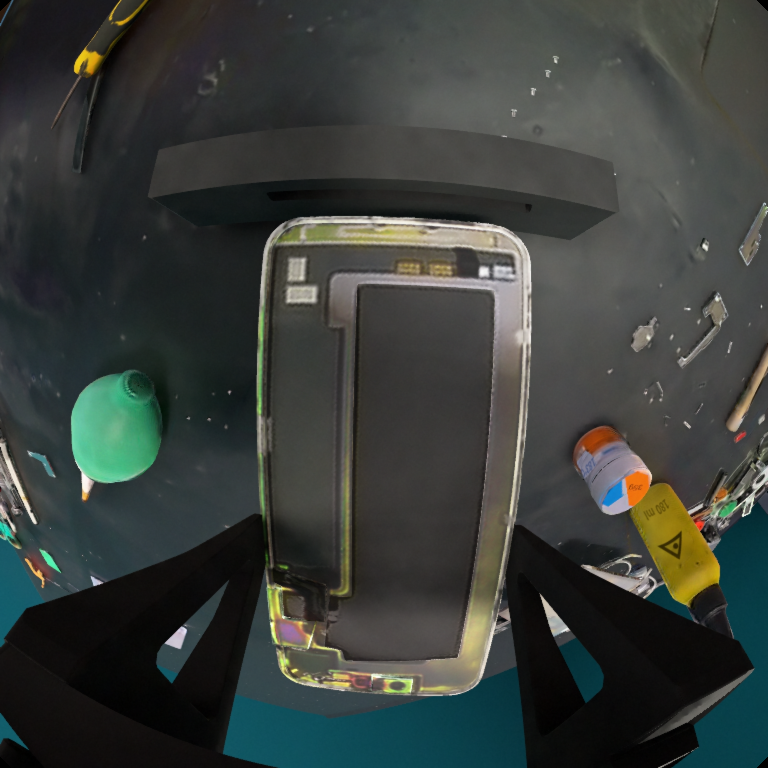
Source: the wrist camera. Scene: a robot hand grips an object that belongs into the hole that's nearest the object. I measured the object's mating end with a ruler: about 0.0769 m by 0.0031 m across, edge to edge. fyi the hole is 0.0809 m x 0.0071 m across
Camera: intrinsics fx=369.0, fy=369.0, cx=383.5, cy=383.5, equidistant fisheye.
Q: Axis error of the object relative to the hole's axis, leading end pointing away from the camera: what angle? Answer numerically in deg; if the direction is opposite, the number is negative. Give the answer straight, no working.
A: 2
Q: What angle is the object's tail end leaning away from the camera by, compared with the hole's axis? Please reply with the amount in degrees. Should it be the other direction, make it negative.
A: -2
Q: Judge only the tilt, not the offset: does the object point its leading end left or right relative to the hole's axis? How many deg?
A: 0 degrees
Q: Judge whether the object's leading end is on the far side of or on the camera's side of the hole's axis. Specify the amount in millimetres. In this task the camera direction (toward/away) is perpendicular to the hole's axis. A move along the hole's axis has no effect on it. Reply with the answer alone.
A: 3.0 mm to the camera's side
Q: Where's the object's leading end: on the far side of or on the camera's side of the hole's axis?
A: Camera's side
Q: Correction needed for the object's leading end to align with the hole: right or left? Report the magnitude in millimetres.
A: 0.1 mm left
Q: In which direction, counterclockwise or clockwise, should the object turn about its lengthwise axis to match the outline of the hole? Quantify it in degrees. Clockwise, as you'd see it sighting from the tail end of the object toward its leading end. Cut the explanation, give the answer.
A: 1 degree clockwise
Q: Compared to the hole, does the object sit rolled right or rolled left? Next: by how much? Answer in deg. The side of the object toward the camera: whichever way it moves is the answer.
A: 1 degree left
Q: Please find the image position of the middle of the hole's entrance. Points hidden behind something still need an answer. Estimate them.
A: (400, 195)
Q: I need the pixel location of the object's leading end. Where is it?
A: (400, 215)
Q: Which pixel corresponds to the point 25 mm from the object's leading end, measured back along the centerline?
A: (396, 301)
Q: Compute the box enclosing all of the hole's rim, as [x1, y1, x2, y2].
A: [265, 192, 536, 213]
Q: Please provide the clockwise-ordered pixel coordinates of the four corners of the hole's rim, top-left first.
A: (265, 192), (536, 205), (528, 213), (272, 201)
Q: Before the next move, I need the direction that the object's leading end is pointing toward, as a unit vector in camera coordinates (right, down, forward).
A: [0.05, -1.00, -0.06]
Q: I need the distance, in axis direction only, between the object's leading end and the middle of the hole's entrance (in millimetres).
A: 7.9
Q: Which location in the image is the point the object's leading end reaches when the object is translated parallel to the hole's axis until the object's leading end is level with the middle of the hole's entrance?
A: (401, 191)
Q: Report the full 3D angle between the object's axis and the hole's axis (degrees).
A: 2
